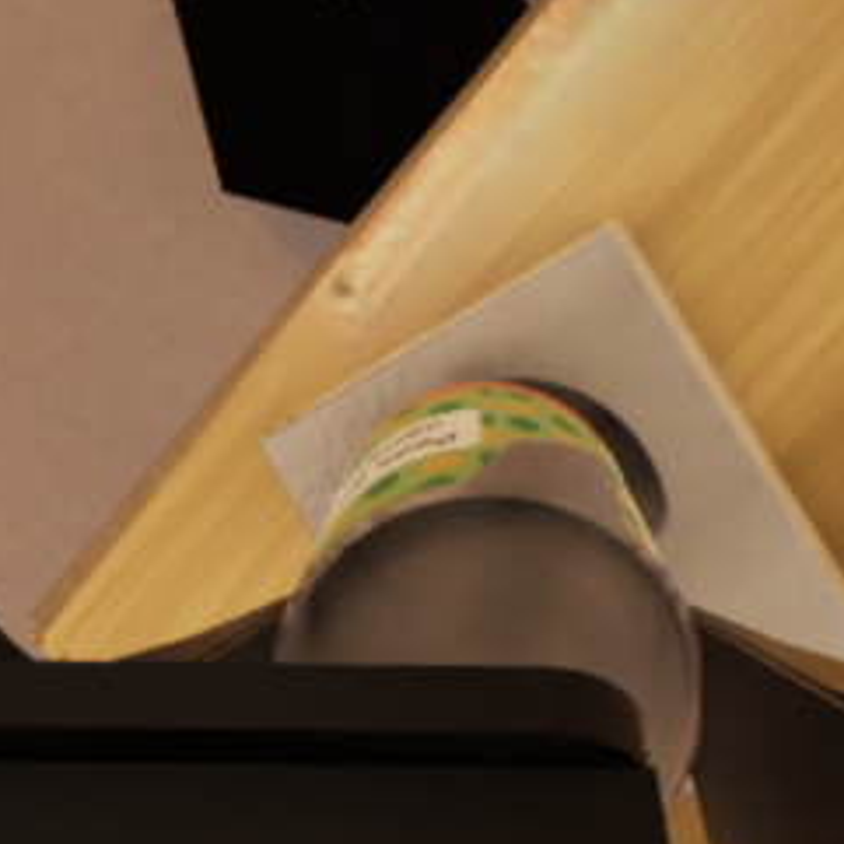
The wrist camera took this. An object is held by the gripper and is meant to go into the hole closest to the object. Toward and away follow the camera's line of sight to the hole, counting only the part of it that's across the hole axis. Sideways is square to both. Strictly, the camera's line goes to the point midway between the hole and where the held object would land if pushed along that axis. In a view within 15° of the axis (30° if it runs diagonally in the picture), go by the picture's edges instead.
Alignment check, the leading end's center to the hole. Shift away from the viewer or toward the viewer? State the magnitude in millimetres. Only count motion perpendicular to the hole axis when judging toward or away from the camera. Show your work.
Leading end at [483, 525], hole at [523, 520]
Gap along the axis ≈ 15.7 mm
Pushed straight in, it lands at [496, 498]
Its miss has a component of 8.3 px toward the viewer
Scale that way ≈ 4.35 px/mm
Offset = 8.3 / 4.35 = 1.9 mm
So: 1.9 mm away
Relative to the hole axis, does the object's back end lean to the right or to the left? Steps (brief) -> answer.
Leading end at [483, 525]
30 mm back along its center line: [484, 602]
If it were straight, that would be at [451, 591]
The difference has a component of 35.0 px to the right
At about 5.85 px/mm, that's 35.0 / 5.85 = 6.0 mm
Its back end leans asin(6.0 / 30) = 12° that way, so its leading end points to the left
So: Right
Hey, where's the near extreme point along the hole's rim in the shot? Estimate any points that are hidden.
[578, 391]
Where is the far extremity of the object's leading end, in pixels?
[428, 655]
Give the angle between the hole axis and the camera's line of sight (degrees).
23
